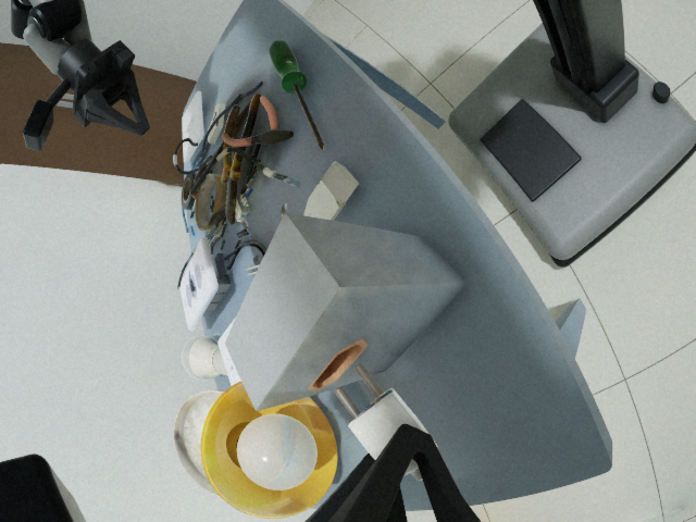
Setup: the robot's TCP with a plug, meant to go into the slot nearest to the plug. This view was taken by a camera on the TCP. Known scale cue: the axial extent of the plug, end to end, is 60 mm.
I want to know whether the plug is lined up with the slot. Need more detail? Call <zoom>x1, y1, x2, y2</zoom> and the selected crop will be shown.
<zoom>260, 312, 470, 522</zoom>
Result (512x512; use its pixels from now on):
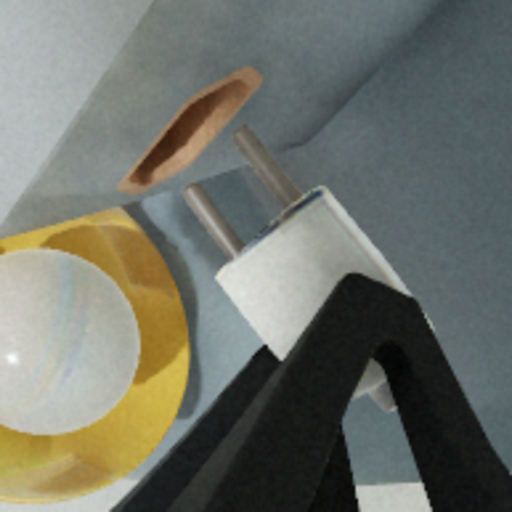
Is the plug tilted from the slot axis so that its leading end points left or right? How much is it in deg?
Left, 3°
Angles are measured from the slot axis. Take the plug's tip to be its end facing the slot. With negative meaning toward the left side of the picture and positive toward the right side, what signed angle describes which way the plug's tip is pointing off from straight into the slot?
-3°
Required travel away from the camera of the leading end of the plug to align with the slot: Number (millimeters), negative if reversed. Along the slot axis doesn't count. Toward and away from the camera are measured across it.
6.0
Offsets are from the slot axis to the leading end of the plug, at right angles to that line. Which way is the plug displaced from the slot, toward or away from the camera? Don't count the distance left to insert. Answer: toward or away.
toward
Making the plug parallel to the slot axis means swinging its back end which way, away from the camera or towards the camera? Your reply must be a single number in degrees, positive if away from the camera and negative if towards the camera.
-1
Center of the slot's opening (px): (188, 136)
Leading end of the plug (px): (211, 159)
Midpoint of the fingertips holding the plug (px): (334, 324)
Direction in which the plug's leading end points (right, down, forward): [-0.57, -0.64, 0.51]
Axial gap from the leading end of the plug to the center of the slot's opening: 8.6 mm
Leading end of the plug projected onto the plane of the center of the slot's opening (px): (189, 125)
